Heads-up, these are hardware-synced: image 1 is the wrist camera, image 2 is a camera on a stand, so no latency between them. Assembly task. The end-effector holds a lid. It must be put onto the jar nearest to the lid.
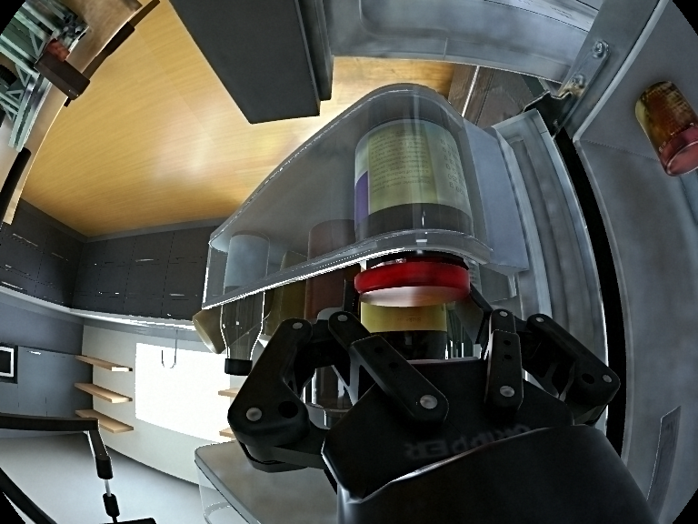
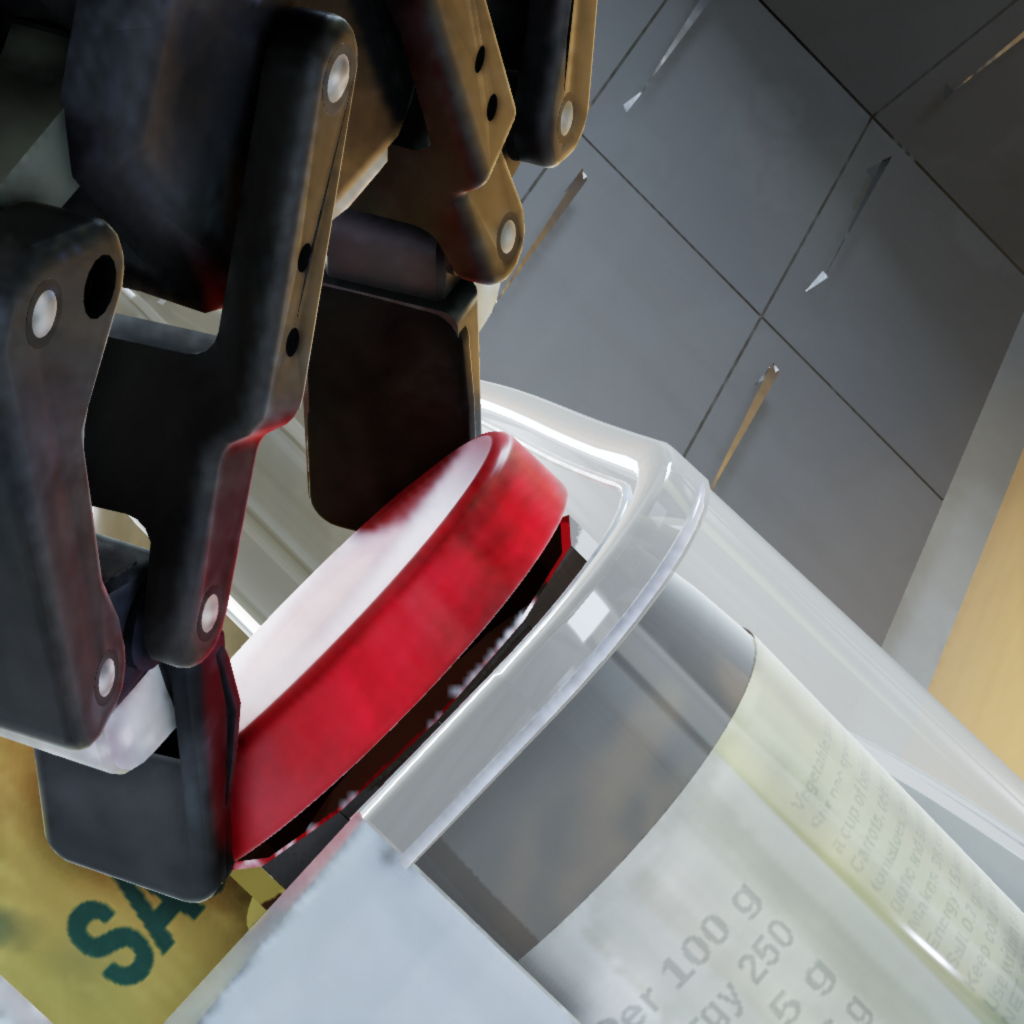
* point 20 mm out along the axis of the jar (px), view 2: [273, 572]
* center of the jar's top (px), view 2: [396, 689]
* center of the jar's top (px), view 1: [417, 274]
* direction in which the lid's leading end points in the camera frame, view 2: [0.70, 0.70, 0.15]
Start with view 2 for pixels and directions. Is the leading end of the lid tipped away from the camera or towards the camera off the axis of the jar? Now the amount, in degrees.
towards, 1 deg
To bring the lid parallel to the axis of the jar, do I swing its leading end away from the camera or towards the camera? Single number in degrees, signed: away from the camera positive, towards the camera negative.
1
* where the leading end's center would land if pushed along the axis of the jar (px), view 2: [386, 690]
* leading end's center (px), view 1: [411, 278]
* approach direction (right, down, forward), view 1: [0.00, -0.95, 0.31]
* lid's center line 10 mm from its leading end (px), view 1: [412, 296]
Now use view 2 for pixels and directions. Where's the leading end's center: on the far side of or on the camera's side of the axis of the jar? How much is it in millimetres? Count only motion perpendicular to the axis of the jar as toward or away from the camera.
far side, 4.3 mm
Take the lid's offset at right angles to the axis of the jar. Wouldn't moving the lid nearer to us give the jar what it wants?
Yes
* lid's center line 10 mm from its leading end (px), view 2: [316, 622]
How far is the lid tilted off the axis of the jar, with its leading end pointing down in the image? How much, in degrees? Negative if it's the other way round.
1
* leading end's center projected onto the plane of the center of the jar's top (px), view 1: [411, 276]
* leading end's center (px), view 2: [376, 681]
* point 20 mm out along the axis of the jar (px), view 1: [419, 310]
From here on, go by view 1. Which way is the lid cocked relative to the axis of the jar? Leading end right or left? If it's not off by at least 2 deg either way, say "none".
none
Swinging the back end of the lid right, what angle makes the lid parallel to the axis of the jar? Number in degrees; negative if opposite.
1
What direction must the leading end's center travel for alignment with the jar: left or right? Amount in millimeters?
right, 3.1 mm
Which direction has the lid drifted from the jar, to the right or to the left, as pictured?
It has drifted to the left.
